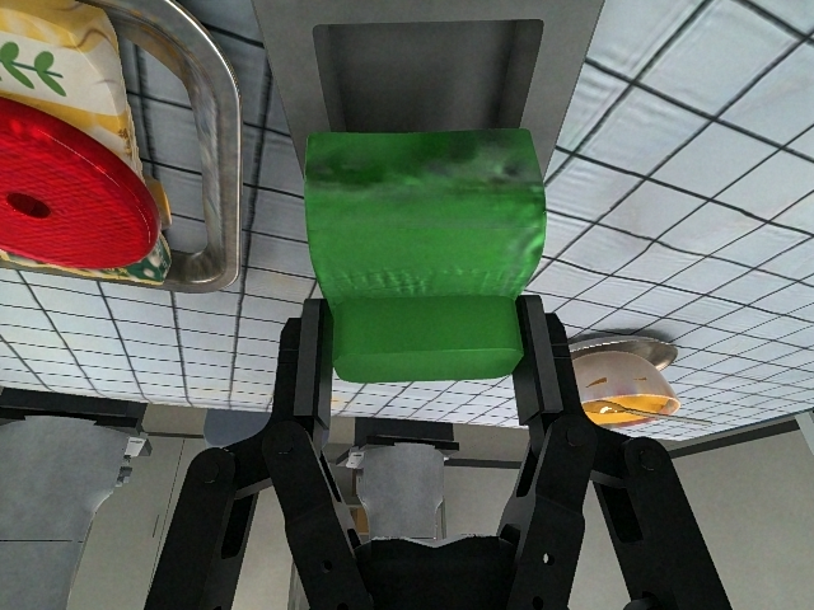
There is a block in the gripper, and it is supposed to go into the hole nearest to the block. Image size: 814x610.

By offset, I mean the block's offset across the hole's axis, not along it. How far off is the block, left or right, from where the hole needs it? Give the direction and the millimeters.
4.7 mm left
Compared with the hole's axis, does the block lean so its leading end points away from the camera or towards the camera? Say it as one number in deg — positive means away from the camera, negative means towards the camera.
-2
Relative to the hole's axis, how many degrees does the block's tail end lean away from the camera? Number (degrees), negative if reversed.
2
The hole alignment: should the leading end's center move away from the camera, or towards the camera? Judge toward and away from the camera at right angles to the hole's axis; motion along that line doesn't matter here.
towards
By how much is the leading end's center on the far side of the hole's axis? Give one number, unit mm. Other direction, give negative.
13.3
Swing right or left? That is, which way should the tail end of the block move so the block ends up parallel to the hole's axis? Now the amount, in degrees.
left, 1 deg
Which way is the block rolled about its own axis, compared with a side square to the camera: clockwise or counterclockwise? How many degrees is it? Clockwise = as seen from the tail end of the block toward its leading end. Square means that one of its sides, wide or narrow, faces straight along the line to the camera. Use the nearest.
clockwise, 4 deg
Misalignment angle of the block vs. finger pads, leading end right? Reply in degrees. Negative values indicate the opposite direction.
0
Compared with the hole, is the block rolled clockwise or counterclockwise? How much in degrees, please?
clockwise, 1 deg
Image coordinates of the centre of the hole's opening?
(425, 123)
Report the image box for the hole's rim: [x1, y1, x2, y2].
[309, 18, 546, 194]
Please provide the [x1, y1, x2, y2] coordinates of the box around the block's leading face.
[305, 125, 530, 257]
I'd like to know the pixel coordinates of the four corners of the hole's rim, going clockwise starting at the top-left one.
(309, 24), (546, 18), (504, 190), (342, 194)
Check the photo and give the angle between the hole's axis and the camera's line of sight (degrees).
37 deg
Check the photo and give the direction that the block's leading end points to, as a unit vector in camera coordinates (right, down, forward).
[-0.04, -0.88, 0.47]
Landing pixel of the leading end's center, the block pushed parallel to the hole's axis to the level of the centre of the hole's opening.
(414, 154)
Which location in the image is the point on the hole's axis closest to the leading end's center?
(428, 173)
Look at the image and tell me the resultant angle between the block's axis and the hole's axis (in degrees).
3 deg
